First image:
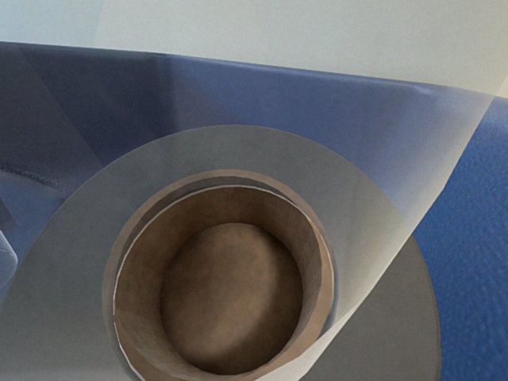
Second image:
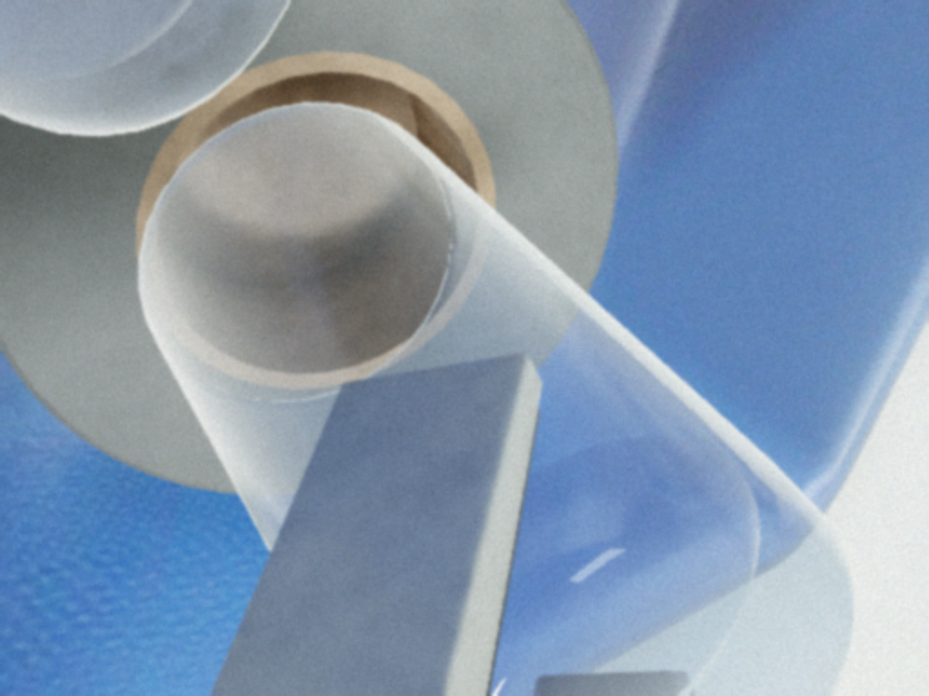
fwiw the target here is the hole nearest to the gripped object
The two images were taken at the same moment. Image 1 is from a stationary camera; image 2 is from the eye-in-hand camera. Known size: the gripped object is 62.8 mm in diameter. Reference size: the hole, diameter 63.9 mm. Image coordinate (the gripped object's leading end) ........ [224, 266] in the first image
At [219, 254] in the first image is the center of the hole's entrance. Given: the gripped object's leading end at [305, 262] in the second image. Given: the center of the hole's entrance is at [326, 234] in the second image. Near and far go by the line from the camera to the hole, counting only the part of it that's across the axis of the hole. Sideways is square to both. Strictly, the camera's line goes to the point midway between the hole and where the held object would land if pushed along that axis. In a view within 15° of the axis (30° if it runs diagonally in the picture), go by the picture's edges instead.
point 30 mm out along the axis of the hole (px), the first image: [200, 203]
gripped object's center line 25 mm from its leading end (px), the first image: [206, 218]
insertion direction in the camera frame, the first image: [0.02, 0.58, 0.81]
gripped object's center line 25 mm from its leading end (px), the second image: [349, 318]
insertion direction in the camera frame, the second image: [-0.35, -0.50, 0.79]
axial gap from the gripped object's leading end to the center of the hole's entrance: 5 mm
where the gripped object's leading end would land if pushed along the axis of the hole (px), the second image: [299, 250]
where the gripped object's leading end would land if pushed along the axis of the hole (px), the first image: [226, 271]

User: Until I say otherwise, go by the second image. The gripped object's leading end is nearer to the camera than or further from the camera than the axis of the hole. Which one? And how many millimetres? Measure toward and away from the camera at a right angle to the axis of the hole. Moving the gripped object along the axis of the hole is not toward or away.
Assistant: 0 mm

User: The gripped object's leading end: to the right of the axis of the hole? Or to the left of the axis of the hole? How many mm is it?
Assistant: 6 mm left

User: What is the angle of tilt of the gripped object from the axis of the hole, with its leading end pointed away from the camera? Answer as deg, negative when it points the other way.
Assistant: 0.3

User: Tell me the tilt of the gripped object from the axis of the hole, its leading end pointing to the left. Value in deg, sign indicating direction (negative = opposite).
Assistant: 5.0

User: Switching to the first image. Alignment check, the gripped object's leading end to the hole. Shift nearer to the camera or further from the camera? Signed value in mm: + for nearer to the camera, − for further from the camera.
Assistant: -6

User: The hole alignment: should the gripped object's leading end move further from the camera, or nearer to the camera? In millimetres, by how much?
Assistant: 6 mm further
